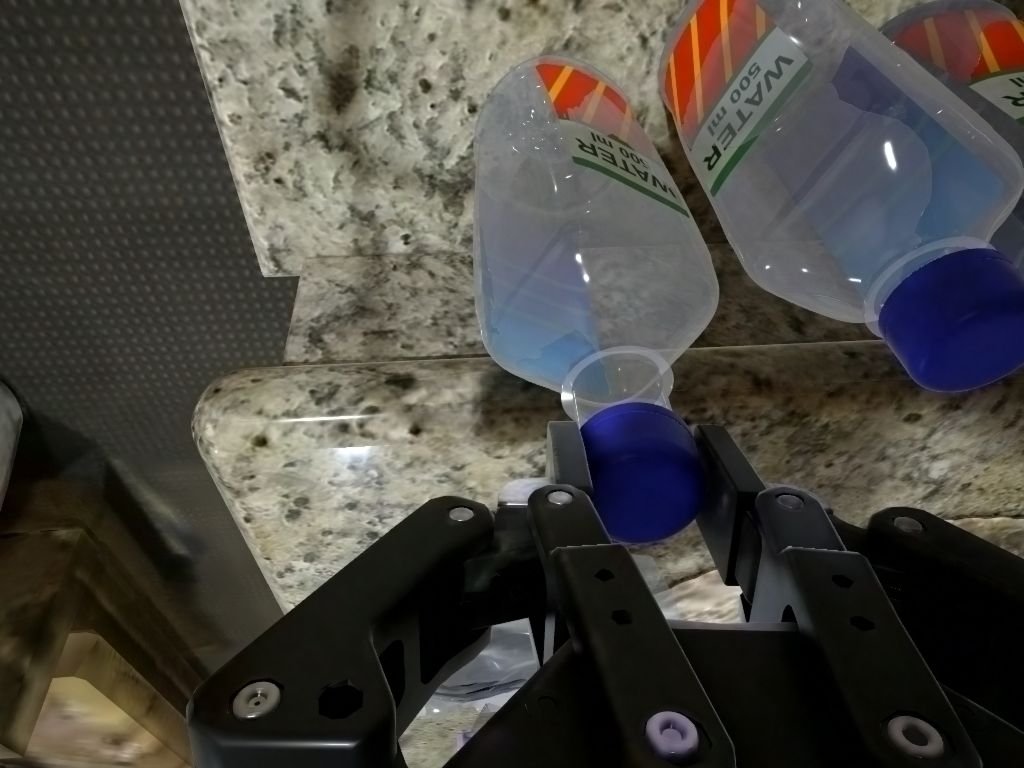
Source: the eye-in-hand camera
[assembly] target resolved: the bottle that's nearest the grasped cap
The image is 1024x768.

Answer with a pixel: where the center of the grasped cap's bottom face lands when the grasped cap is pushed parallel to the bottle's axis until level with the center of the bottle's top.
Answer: (626, 431)
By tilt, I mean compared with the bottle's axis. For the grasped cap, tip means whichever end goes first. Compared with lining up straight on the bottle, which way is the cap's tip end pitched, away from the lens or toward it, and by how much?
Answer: Away from the lens, 18°
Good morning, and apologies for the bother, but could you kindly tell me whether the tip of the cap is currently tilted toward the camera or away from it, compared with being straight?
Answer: Away
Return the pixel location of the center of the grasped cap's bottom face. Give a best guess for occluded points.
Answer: (631, 453)
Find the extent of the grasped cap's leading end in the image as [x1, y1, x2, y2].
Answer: [570, 401, 694, 500]
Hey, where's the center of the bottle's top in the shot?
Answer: (626, 431)
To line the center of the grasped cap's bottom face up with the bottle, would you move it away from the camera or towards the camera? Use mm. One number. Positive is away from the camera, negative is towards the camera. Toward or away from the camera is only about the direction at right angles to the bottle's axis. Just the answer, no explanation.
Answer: 0
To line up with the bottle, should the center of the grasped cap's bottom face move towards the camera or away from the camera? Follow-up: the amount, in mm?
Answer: 0 mm
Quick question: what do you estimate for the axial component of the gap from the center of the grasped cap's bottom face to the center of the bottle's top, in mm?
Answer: 7
